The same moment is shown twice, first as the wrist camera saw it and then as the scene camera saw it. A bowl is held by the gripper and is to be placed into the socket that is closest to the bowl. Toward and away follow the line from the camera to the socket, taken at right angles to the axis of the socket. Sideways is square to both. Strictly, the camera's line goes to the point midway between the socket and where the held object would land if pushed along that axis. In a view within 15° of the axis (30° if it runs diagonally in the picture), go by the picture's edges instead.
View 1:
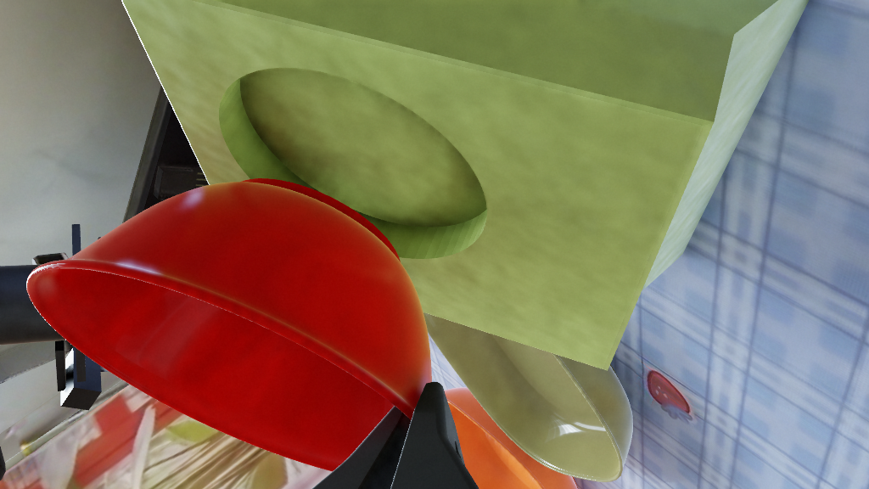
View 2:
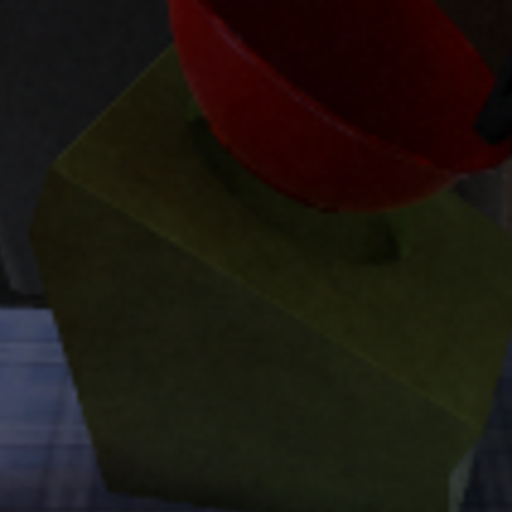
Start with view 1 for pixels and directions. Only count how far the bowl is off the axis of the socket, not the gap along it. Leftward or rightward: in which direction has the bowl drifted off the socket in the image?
Leftward
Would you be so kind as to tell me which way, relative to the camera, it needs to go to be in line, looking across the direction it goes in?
Toward the camera
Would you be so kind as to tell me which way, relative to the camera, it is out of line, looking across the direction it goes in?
Away from the camera
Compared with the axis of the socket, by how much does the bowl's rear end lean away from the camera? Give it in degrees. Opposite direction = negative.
-1
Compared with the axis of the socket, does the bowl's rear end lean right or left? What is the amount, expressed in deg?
0°
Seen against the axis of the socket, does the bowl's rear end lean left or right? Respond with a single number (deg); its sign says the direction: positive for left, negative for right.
0
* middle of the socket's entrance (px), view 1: [350, 175]
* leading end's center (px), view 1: [313, 239]
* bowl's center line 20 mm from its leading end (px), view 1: [283, 298]
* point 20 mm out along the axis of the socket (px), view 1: [320, 233]
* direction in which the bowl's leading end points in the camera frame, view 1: [0.33, -0.81, 0.49]
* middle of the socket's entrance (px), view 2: [308, 175]
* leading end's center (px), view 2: [290, 147]
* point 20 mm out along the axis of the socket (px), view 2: [331, 130]
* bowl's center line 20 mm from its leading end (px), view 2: [315, 98]
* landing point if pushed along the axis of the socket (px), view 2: [274, 181]
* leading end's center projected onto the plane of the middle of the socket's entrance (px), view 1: [333, 200]
